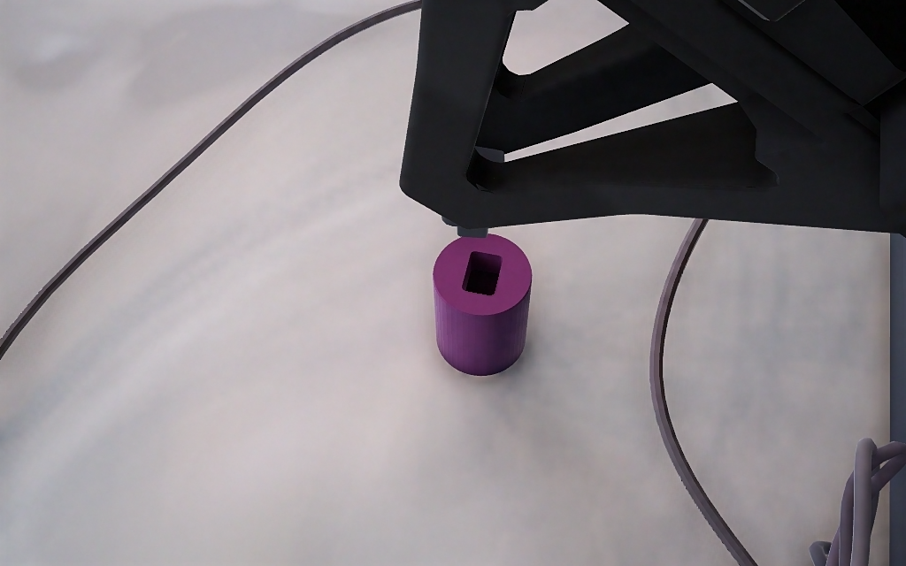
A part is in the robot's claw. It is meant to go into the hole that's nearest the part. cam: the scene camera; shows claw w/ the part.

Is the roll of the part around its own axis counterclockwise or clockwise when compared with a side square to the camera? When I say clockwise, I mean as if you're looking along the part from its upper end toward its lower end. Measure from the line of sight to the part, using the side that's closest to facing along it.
Clockwise
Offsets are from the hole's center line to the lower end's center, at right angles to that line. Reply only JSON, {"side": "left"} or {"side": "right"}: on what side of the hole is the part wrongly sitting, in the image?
{"side": "left"}
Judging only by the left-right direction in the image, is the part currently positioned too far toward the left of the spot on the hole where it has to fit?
Yes
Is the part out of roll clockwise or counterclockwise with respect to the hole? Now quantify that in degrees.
7 degrees counterclockwise
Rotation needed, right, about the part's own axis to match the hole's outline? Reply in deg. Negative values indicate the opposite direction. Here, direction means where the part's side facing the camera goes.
-7
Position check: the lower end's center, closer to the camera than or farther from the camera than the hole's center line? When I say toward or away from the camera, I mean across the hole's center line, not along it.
Closer
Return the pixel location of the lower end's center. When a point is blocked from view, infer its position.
[474, 218]
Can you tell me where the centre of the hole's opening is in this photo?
[482, 273]
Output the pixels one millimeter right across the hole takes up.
4.9
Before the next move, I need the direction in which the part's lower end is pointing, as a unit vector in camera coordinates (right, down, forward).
[0.02, 0.55, 0.84]
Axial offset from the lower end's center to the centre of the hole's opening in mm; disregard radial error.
24.0 mm
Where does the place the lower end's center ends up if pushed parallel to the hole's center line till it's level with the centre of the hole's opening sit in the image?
[473, 288]
